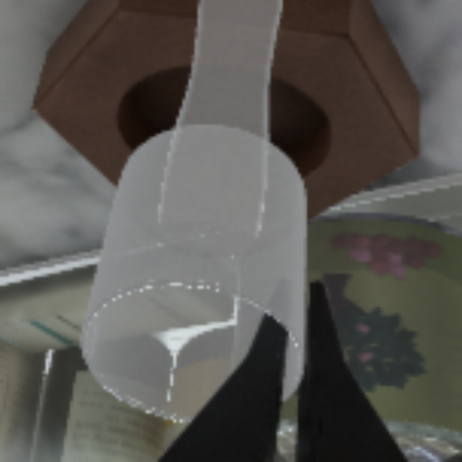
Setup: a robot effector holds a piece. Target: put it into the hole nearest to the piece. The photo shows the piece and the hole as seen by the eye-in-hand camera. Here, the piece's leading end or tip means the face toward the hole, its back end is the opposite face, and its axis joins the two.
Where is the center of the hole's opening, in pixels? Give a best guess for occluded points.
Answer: [223, 132]

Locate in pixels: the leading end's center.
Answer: [212, 193]

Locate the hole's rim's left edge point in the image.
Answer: [115, 117]

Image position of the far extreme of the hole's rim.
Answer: [215, 187]

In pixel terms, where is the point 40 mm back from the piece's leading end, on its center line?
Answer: [193, 328]

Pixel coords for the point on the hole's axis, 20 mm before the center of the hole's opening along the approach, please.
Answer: [212, 209]

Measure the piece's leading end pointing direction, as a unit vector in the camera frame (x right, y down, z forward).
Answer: [0.03, -0.76, 0.64]

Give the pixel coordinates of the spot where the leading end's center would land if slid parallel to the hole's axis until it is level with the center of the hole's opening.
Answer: [217, 162]

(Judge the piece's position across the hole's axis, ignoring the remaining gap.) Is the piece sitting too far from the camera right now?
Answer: Yes

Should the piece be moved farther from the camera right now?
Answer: No

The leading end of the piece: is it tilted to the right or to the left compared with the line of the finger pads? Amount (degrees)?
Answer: left, 1°

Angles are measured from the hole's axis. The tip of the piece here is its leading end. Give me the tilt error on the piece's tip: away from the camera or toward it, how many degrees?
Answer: Away from the camera, 16°

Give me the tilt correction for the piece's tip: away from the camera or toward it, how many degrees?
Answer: Toward the camera, 16°
